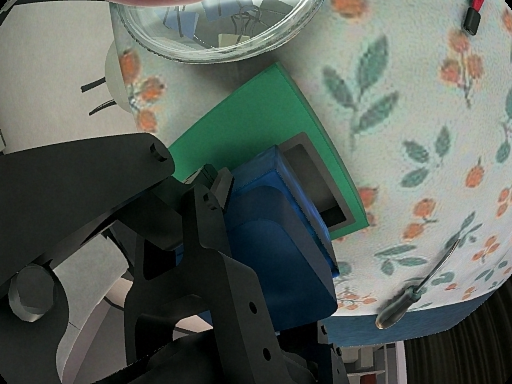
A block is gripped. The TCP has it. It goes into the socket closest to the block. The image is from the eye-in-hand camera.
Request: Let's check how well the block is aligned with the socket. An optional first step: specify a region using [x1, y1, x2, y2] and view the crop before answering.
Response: [140, 0, 450, 310]
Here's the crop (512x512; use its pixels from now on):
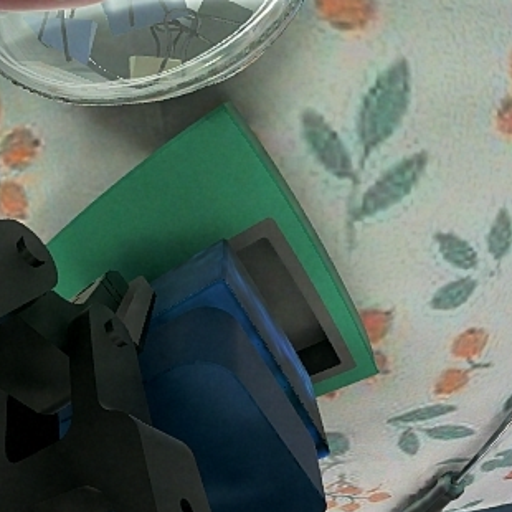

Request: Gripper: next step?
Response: Tilt the block's rear end 3° left and 10° to the far side, pivoting on its leading end. Shift the block 14 mm right and 1 mm to the far side. Then push it straight in.

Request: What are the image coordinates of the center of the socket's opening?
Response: [236, 340]

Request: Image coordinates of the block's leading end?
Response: [196, 354]

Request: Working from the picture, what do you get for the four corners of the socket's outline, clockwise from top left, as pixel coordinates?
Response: [125, 314], [265, 235], [342, 363], [215, 410]

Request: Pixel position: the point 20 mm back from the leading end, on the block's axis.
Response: [190, 388]

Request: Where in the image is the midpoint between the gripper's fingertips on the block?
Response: [186, 389]

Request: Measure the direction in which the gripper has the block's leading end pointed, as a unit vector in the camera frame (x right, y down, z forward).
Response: [0.10, -0.44, 0.89]

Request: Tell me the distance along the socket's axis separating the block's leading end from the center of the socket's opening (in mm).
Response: 14

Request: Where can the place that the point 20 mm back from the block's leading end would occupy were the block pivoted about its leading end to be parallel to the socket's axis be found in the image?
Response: [185, 395]

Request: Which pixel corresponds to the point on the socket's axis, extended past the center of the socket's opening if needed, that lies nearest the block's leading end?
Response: [233, 364]

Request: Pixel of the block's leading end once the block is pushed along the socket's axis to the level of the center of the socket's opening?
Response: [202, 331]
